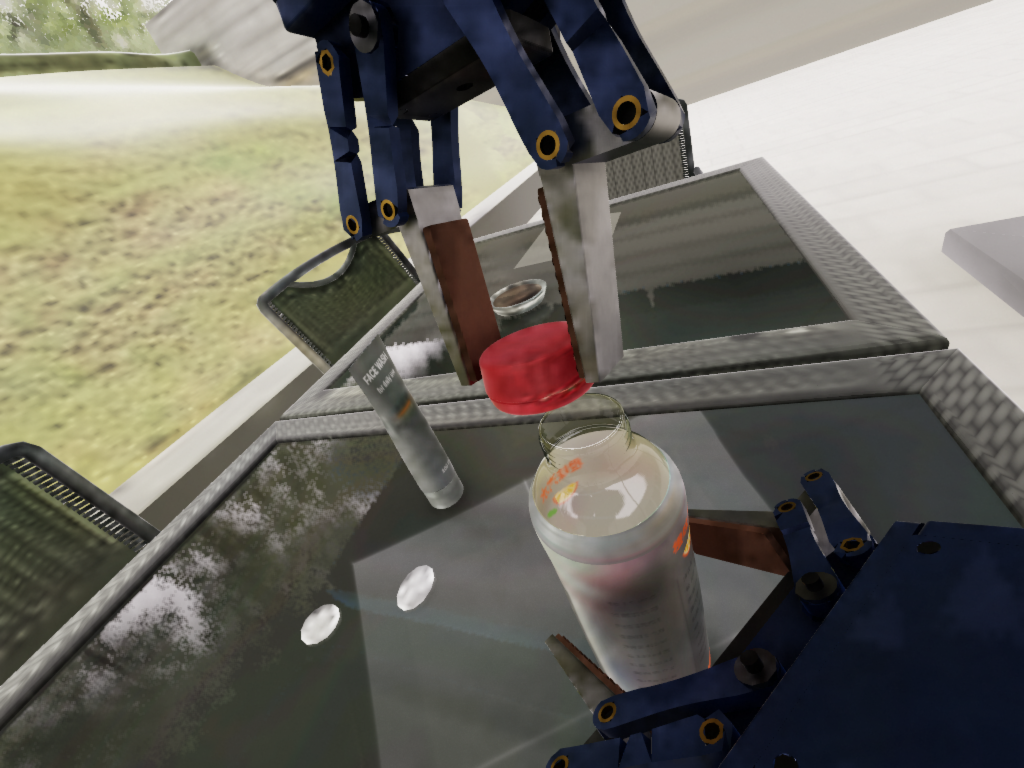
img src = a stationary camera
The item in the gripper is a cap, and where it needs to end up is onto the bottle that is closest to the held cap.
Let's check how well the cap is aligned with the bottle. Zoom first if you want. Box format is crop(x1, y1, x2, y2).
crop(450, 280, 650, 480)
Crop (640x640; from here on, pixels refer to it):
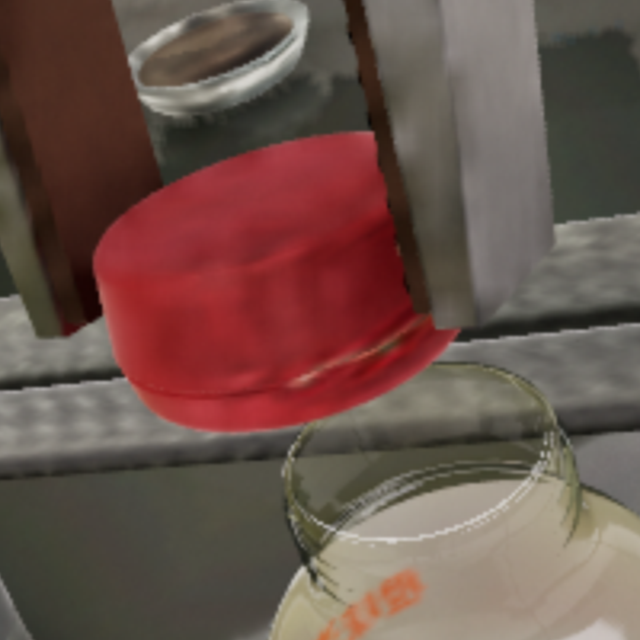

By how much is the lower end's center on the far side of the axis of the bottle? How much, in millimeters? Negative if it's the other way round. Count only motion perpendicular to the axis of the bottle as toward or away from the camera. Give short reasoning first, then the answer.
Lower end at (303, 346), bottle at (415, 447)
Gap along the axis ≈ 10.2 mm
Pushed straight on, it lands at (328, 417)
Its miss has a component of 54.9 px farther from the camera
Scale that way ≈ 5.55 px/mm
Offset = 54.9 / 5.55 = 9.9 mm
Final answer: 9.9

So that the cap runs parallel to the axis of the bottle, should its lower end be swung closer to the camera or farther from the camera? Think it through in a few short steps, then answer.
Lower end at (303, 346)
10 mm back along its center line: (277, 265)
If it were straight, that would be at (276, 271)
The difference has a component of 6.5 px farther from the camera
At about 4.65 px/mm, that's 6.5 / 4.65 = 1.4 mm
Its top leans asin(1.4 / 10) = 8° that way, so its lower end points closer to the camera
Final answer: Farther

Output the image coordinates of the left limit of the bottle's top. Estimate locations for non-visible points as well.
(282, 489)

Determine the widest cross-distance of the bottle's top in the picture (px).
282

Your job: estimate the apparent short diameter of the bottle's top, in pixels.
177

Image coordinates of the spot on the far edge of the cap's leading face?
(286, 284)

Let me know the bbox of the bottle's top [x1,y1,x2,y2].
[282, 362, 559, 547]

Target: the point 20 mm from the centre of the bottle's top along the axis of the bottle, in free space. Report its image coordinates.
(368, 295)

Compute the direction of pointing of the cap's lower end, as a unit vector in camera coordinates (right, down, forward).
[0.30, 0.87, 0.39]

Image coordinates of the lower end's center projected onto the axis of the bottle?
(392, 372)

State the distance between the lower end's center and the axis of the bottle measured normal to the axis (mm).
12.7
